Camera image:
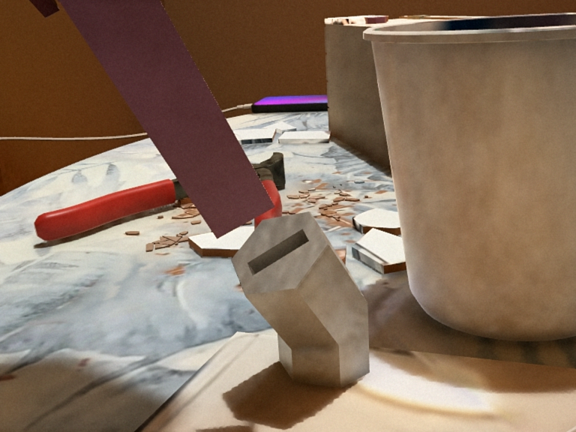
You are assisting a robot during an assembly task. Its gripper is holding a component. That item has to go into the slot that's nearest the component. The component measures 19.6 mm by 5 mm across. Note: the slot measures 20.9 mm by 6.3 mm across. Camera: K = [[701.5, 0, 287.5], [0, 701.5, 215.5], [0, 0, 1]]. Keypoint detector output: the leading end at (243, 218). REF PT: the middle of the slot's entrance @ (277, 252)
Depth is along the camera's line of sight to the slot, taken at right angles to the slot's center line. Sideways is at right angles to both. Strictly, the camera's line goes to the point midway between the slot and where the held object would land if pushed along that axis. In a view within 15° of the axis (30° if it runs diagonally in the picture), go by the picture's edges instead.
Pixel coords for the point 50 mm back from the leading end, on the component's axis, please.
(161, 83)
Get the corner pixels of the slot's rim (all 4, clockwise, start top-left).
(247, 262), (302, 228), (309, 240), (252, 275)
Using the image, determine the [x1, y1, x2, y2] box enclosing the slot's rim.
[247, 228, 309, 275]
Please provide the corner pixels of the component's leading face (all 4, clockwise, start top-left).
(213, 229), (270, 198), (275, 206), (216, 239)
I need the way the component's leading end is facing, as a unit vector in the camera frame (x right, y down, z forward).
[0.38, 0.68, 0.62]
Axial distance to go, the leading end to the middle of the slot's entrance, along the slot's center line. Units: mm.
20.3 mm
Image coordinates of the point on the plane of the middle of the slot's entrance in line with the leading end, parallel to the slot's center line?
(274, 257)
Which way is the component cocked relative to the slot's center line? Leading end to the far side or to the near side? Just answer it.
near side
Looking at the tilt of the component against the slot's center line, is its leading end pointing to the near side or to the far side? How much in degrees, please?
near side, 2°
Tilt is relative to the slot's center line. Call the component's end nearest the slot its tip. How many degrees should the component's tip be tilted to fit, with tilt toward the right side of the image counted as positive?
5°
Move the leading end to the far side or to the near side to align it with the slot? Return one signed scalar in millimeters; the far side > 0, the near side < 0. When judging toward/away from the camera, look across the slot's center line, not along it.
1.0
